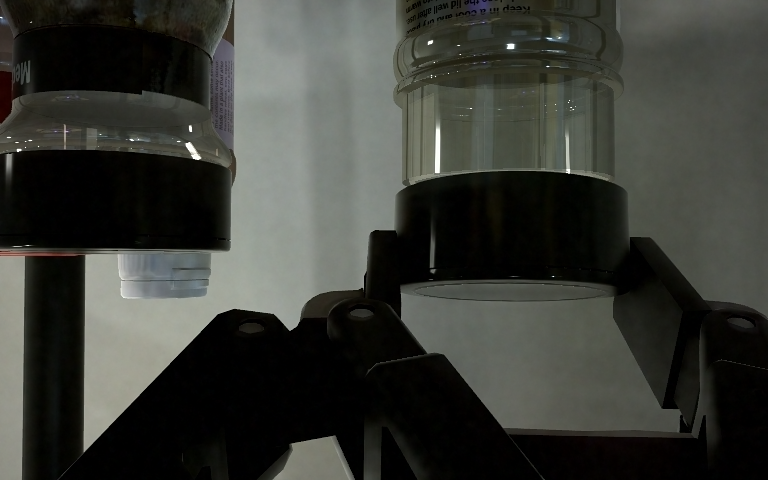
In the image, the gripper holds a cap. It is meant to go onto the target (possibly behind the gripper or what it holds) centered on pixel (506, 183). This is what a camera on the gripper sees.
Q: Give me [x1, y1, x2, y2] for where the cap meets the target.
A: [310, 20, 680, 390]
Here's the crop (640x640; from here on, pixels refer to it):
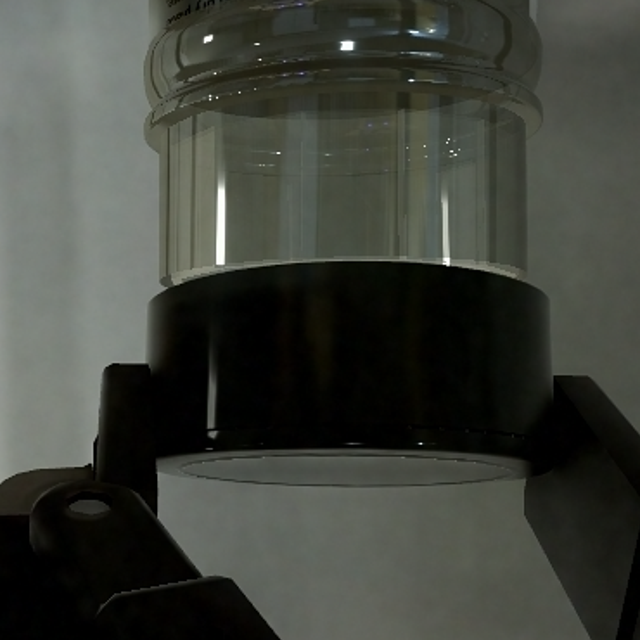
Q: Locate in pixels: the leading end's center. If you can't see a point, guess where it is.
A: [342, 311]
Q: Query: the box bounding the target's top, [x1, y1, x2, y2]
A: [169, 258, 518, 300]
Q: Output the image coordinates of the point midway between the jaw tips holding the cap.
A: [337, 429]
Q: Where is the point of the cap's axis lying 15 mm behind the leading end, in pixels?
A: [343, 419]
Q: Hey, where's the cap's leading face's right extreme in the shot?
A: [548, 308]
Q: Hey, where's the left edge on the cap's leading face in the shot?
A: [148, 314]
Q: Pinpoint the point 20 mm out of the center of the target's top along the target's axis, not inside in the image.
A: [339, 424]
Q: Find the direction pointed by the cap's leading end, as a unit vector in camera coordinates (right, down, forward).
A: [0.03, -0.99, 0.17]
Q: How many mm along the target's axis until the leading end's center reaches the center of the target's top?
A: 5 mm
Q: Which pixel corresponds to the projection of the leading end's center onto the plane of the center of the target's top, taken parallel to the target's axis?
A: [342, 278]
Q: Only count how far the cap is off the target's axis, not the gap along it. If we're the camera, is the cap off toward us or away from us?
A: toward us
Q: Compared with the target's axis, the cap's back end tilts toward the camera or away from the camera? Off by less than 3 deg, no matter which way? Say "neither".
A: Toward
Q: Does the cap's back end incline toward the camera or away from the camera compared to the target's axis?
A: Toward
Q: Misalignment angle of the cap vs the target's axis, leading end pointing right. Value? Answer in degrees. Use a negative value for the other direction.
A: 0.1
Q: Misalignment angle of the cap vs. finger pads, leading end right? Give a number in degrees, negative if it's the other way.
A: -0.2
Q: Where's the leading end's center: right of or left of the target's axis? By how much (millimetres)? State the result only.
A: 0 mm
